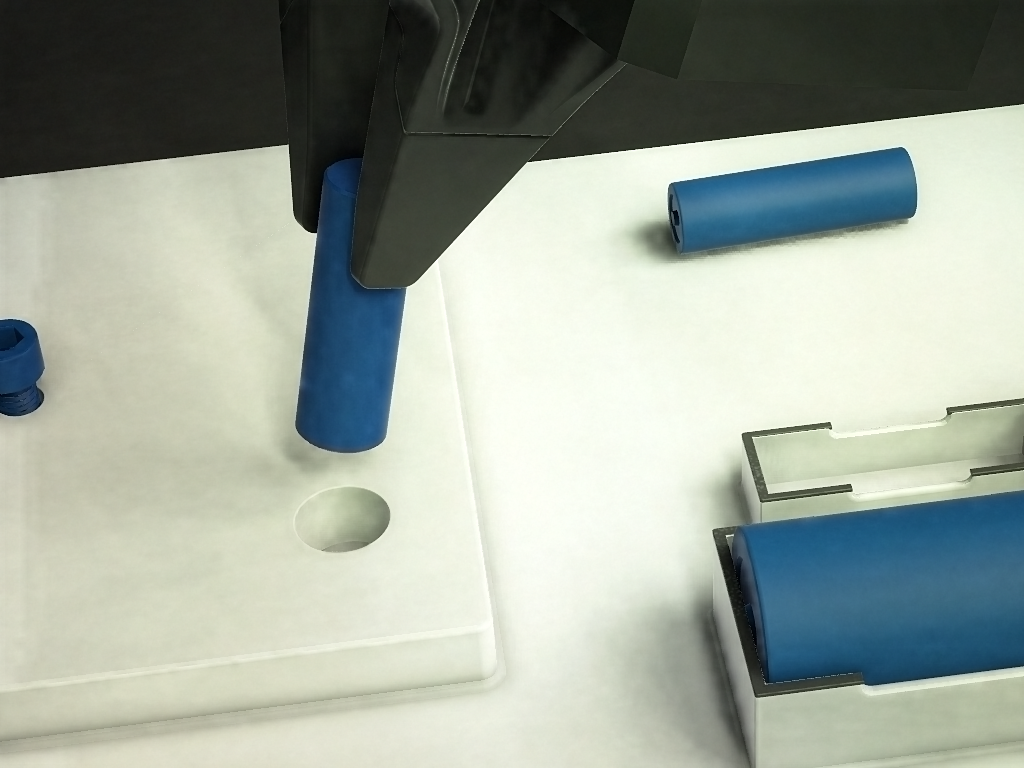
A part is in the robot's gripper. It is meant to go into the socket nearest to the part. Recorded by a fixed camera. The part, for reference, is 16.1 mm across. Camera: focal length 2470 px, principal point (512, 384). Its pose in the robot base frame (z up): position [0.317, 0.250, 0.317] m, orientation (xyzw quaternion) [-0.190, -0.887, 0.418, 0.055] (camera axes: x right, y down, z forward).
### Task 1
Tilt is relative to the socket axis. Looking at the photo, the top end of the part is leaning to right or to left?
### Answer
right
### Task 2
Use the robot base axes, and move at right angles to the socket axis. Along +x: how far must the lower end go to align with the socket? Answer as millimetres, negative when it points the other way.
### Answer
4
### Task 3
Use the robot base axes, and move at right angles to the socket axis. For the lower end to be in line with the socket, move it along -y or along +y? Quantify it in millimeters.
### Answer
+y, 7 mm
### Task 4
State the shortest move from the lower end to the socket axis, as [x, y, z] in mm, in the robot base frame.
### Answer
[3.8, 7.0, 0.0]
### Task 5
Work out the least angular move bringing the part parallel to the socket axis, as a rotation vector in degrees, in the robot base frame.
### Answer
[-5, 15, 0]
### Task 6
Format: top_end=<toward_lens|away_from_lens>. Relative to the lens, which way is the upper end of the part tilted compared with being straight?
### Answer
top_end=away_from_lens
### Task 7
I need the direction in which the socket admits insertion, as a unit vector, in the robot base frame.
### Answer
[0.00, 0.00, -1.00]
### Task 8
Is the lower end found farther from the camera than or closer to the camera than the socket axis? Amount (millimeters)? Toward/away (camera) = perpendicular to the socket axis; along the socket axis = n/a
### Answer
farther, 8 mm
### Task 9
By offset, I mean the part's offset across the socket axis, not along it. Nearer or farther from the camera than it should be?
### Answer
farther
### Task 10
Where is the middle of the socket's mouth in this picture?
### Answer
(342, 518)
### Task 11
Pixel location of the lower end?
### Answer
(340, 430)
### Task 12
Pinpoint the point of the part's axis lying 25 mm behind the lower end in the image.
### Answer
(356, 305)
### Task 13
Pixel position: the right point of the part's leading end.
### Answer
(386, 432)
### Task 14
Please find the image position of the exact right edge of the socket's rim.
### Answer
(389, 511)
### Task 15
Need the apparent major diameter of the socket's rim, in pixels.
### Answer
96 px
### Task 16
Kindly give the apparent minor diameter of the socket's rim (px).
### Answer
64 px
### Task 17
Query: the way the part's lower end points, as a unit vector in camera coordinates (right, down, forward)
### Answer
[-0.14, 0.86, 0.49]
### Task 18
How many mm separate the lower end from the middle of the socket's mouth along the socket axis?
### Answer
14 mm
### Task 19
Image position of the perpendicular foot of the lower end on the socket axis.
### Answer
(333, 460)
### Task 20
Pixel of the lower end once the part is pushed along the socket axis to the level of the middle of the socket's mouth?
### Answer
(348, 487)
